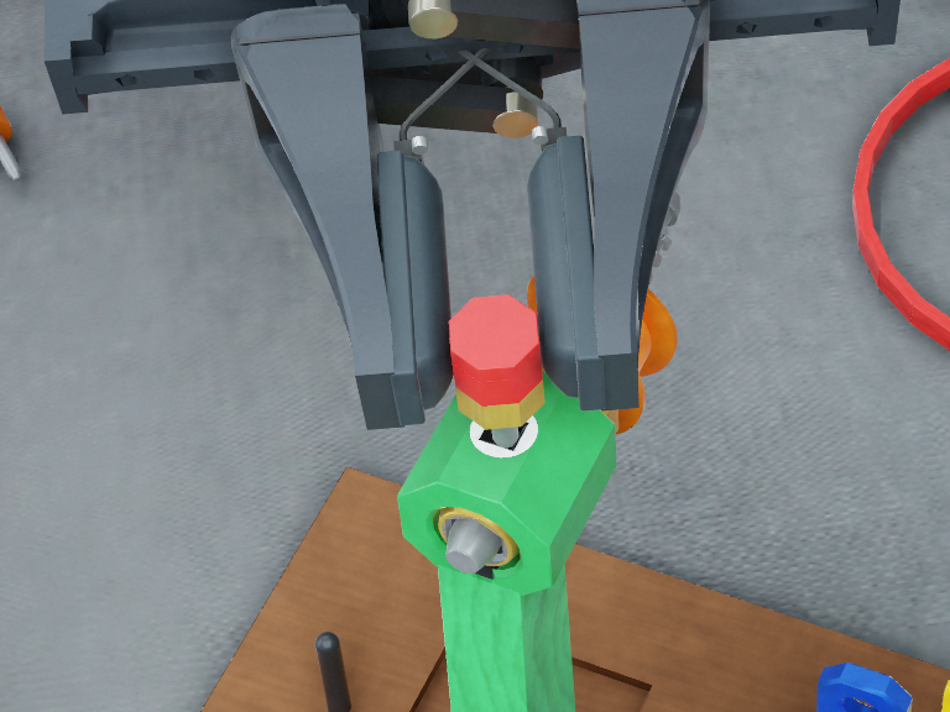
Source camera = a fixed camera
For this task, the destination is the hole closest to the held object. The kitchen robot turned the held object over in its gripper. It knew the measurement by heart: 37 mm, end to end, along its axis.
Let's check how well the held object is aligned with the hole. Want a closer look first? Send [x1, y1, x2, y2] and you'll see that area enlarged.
[420, 320, 610, 510]
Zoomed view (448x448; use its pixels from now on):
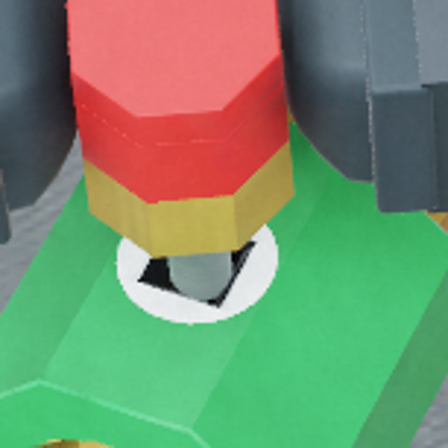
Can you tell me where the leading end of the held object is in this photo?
(202, 284)
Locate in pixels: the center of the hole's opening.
(196, 259)
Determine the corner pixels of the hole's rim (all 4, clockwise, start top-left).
(177, 217), (251, 241), (216, 302), (141, 277)
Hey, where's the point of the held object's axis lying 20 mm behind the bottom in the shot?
(187, 148)
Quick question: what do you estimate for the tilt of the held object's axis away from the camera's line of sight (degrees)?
32
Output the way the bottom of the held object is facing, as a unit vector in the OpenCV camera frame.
[0.07, 0.55, 0.83]
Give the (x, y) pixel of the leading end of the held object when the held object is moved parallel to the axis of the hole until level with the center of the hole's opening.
(203, 288)
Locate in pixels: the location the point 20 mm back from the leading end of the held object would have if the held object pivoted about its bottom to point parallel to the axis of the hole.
(188, 130)
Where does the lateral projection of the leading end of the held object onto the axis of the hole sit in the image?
(196, 255)
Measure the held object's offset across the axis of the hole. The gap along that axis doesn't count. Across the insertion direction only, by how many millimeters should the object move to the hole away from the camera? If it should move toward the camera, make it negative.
+3.0 mm
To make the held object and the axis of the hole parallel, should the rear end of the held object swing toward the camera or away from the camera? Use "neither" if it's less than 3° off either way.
Away
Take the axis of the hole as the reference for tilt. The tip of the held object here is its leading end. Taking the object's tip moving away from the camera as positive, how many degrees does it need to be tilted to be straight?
-5°
